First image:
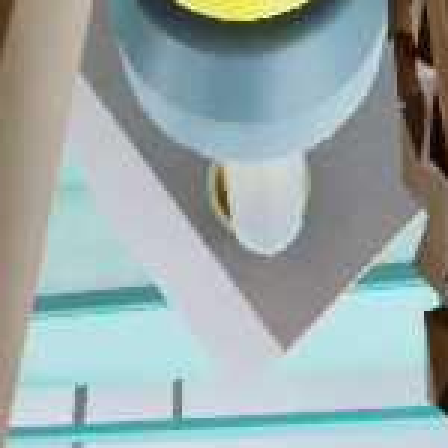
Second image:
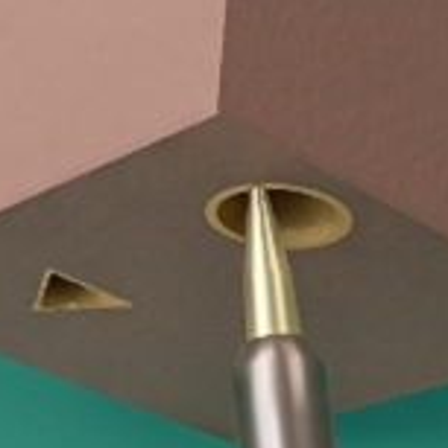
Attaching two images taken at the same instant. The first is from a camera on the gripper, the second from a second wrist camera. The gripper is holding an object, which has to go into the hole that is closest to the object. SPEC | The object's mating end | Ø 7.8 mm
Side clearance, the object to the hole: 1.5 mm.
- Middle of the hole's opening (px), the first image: [259, 182]
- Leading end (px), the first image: [268, 249]
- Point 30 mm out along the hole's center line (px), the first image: [302, 126]
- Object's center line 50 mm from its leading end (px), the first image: [260, 114]
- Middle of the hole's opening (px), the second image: [278, 217]
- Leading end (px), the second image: [256, 184]
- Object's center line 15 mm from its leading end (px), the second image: [276, 357]
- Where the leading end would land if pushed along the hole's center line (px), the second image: [257, 177]
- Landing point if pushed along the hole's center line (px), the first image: [267, 250]
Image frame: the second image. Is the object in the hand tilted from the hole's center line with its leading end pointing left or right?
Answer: Left
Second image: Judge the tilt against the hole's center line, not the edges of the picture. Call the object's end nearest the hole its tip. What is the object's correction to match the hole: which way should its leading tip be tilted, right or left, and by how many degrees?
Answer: Right, 10 degrees
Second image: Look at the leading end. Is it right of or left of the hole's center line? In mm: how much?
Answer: Left, 2.1 mm
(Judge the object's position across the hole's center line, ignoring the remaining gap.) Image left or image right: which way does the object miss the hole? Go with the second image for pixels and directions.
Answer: Image left
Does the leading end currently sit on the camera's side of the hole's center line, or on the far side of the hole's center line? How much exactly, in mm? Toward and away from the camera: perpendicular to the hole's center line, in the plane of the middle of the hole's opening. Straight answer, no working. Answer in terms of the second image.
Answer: Camera's side, 7.2 mm
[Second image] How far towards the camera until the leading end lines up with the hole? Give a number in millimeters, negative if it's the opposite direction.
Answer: -7.2
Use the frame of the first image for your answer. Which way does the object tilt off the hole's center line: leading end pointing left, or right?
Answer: Right
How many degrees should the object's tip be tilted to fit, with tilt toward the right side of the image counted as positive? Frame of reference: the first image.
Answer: -10°
